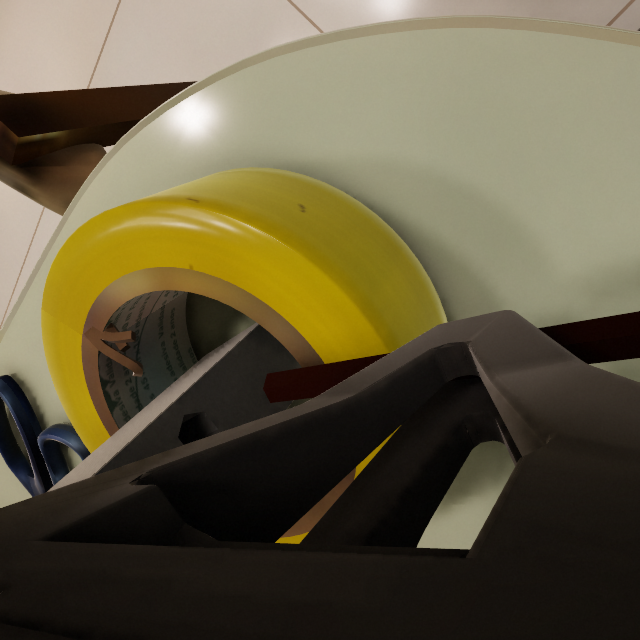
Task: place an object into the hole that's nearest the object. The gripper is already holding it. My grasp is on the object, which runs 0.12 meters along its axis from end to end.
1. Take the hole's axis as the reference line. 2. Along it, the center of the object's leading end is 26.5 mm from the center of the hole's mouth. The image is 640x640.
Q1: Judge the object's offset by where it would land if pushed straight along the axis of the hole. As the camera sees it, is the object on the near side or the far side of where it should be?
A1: the far side

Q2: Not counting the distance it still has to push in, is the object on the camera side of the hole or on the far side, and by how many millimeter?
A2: On the far side, 3.1 mm.

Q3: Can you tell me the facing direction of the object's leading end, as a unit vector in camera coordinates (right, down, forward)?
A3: [-0.80, 0.18, 0.57]

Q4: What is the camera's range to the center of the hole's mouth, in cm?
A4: 13.4 cm

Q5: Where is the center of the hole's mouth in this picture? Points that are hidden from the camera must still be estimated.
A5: (198, 433)

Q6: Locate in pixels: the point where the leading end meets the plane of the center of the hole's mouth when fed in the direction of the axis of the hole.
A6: (205, 423)

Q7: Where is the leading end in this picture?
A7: (273, 387)

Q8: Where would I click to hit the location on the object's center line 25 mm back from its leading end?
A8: (367, 374)

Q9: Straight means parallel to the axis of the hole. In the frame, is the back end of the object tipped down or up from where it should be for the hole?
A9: down

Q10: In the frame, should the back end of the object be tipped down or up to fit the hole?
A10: up

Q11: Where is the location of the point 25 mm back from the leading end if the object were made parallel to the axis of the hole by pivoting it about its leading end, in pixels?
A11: (357, 344)
